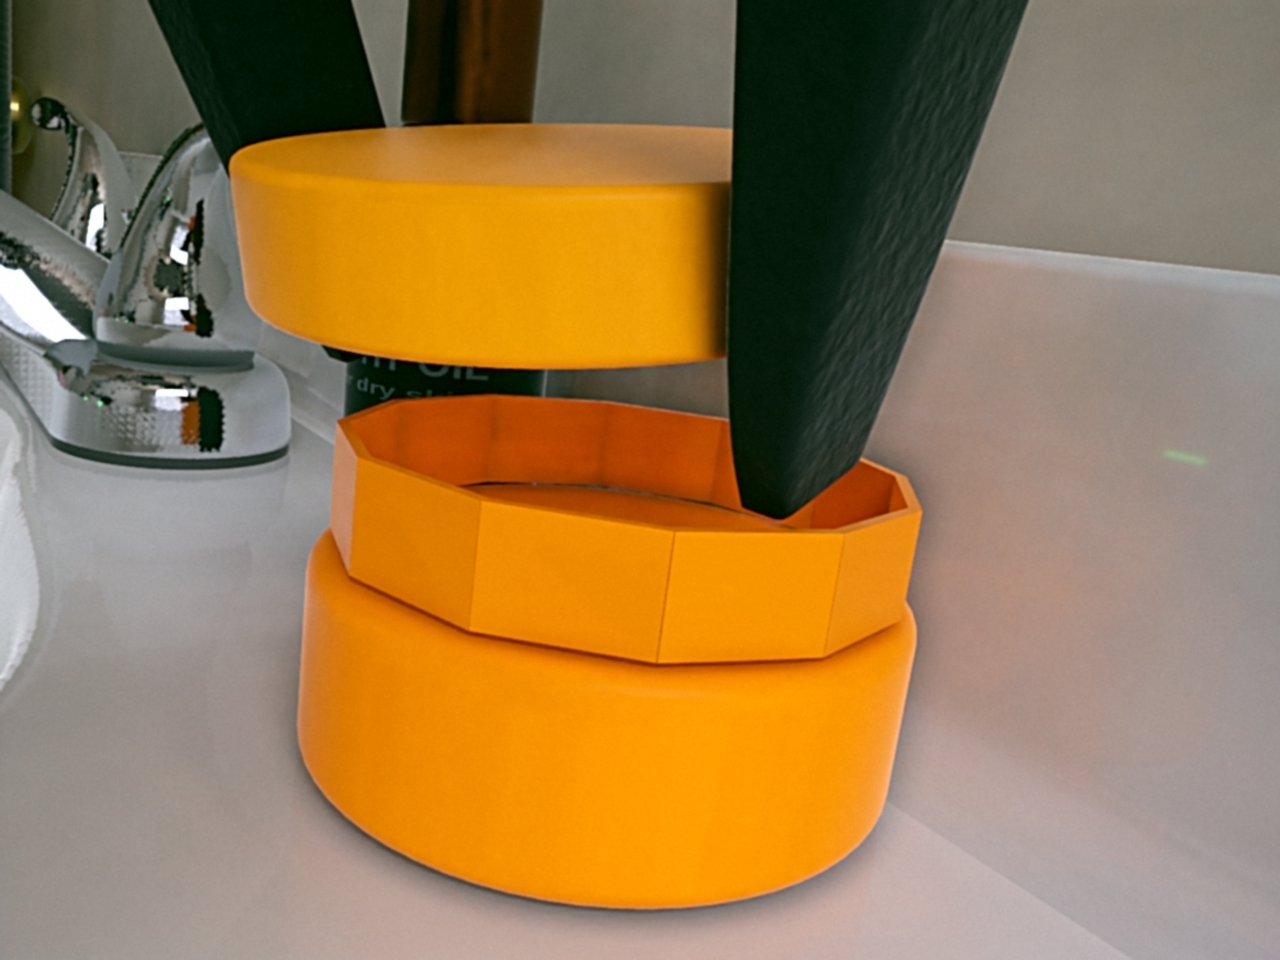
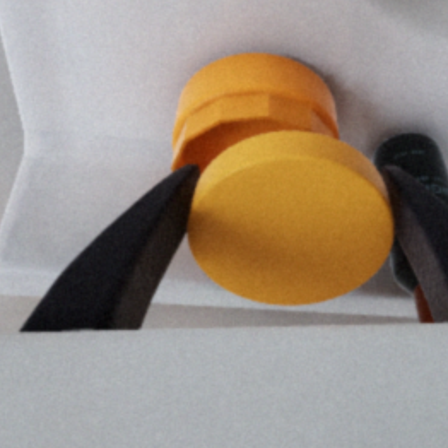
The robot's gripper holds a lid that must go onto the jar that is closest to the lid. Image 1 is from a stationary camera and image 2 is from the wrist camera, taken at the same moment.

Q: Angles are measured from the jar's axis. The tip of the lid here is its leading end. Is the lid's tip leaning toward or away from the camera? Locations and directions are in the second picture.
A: It's leaning away from the camera.
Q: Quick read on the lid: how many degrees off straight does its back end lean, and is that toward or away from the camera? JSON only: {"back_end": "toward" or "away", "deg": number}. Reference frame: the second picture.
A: {"back_end": "toward", "deg": 11}
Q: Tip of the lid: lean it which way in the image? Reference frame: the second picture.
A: Left
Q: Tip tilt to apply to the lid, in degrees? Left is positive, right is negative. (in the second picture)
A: +2°
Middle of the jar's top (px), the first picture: [632, 449]
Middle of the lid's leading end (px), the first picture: [568, 285]
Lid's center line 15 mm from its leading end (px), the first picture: [566, 157]
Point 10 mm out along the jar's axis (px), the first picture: [643, 363]
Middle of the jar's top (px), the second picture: [256, 176]
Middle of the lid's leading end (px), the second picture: [291, 210]
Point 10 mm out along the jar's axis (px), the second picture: [255, 196]
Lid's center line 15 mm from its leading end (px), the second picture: [291, 238]
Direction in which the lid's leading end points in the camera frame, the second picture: [-0.03, -0.56, 0.83]
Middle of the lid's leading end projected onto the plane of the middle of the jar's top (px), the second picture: [290, 175]
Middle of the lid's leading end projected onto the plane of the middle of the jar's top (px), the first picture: [552, 423]
